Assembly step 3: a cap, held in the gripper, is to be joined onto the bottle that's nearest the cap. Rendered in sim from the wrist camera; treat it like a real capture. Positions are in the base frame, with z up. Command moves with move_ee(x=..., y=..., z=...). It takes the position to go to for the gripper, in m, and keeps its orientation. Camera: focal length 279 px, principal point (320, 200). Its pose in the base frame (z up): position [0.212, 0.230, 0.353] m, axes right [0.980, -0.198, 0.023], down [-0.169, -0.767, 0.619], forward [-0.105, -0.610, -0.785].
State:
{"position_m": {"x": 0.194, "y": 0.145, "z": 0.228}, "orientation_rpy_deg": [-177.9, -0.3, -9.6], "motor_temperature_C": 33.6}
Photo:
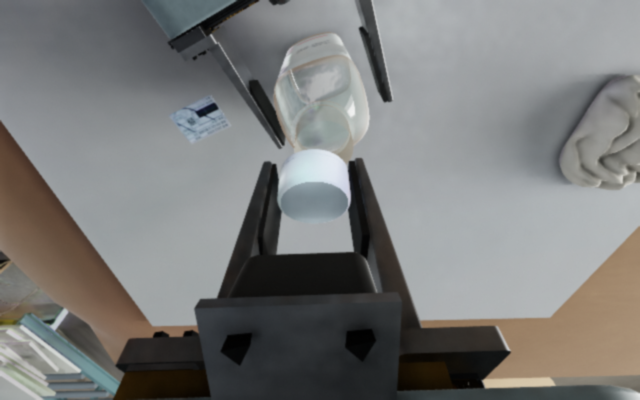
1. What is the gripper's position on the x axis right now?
0.194

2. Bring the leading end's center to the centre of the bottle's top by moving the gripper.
move_ee(x=0.202, y=0.155, z=0.219)

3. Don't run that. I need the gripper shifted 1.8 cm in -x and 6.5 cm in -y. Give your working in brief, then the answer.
Now at {"x": 0.194, "y": 0.145, "z": 0.228}
Move by {"x": -0.018, "y": -0.065, "z": 0.000}
x: 0.194 - 0.018 = 0.176
y: 0.145 - 0.065 = 0.080
z: 0.228 + 0.000 = 0.228
=> move_ee(x=0.176, y=0.080, z=0.228)

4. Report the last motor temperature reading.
33.6 C
